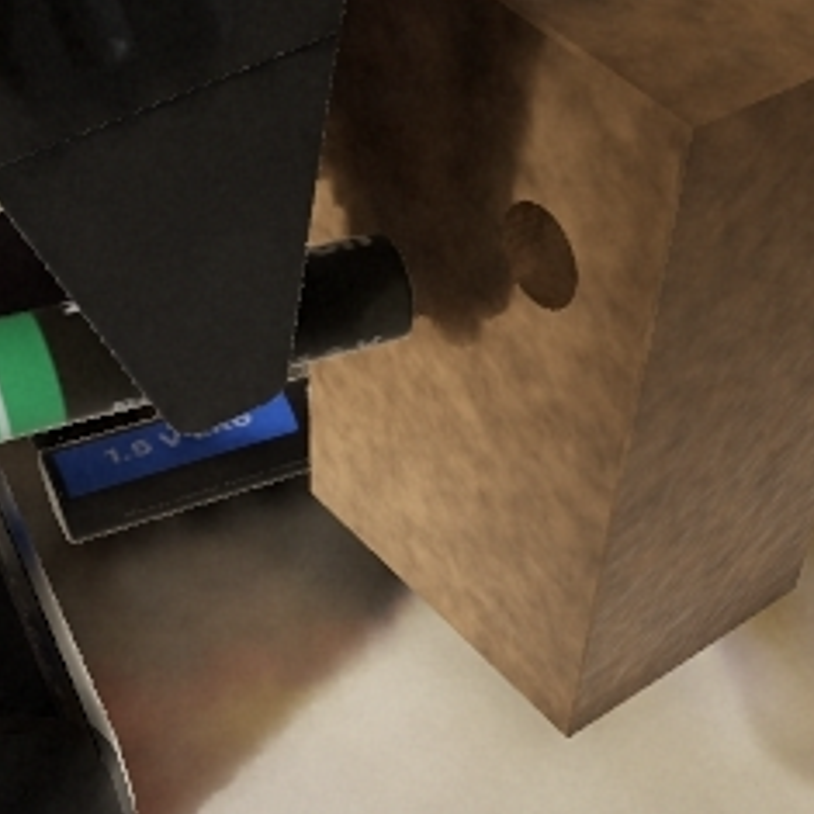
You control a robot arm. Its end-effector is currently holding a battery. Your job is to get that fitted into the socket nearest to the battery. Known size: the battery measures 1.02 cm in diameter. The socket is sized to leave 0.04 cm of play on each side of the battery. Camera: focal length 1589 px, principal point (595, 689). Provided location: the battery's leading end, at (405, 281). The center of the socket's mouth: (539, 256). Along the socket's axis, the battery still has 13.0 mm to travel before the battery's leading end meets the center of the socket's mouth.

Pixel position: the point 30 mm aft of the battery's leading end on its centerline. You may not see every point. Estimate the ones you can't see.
(98, 355)

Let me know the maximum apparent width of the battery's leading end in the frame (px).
107 px

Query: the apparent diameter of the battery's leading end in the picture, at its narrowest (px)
33 px

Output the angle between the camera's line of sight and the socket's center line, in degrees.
54.5 deg

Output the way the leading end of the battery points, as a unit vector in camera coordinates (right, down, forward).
[0.88, -0.32, 0.36]

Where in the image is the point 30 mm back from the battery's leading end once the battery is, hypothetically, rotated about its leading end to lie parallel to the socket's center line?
(135, 399)

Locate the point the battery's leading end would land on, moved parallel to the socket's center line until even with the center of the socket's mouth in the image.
(507, 237)

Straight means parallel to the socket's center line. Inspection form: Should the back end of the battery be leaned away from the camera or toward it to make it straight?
The back end should be leaned 11.6° toward the camera.

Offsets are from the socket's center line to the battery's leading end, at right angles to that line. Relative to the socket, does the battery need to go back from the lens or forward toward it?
Forward toward the lens, 3.8 mm.

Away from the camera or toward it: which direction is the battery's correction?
Toward the camera.

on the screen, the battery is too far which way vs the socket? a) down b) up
b

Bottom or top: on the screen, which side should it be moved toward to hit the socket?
bottom

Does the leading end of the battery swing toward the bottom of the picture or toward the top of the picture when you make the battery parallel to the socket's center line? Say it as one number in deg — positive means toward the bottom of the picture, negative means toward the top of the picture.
-9.2
